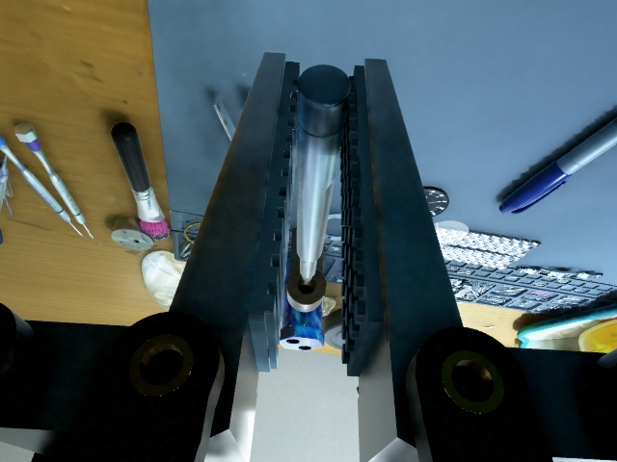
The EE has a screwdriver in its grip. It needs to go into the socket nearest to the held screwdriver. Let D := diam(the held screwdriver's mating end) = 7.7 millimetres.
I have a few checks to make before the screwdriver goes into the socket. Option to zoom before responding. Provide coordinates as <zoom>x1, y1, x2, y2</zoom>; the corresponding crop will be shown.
<zoom>260, 230, 360, 330</zoom>
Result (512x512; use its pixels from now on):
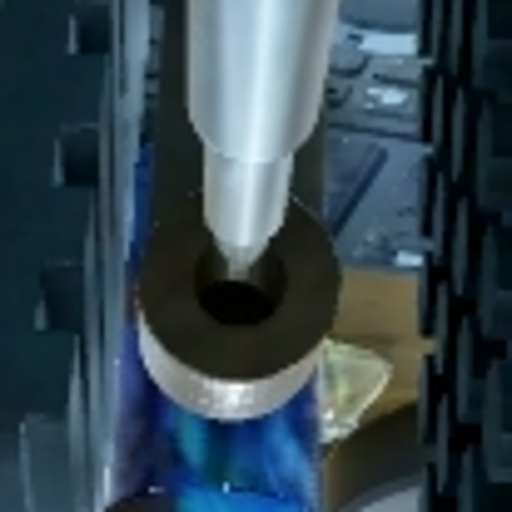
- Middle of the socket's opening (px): x=239, y=280
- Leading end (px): x=239, y=262
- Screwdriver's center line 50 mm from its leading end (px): x=255, y=85
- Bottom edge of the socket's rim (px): x=239, y=326
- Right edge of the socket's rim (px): x=286, y=280
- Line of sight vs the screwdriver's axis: 17°
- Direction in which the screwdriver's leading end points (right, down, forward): [-0.03, 0.40, 0.91]
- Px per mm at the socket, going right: 9.0
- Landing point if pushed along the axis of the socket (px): x=233, y=293
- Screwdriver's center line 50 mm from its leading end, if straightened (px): x=263, y=129
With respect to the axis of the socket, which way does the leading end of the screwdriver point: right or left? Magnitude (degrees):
Right, 1°
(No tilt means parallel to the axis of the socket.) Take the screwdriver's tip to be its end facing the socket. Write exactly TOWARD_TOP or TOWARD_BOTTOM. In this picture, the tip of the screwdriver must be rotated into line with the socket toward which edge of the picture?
TOWARD_TOP
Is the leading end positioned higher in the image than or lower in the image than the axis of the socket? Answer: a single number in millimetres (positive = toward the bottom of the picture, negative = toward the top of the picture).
1.5
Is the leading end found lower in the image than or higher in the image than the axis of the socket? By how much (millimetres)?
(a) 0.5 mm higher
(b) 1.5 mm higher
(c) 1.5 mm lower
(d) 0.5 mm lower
c
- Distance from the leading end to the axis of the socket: 1.6 mm
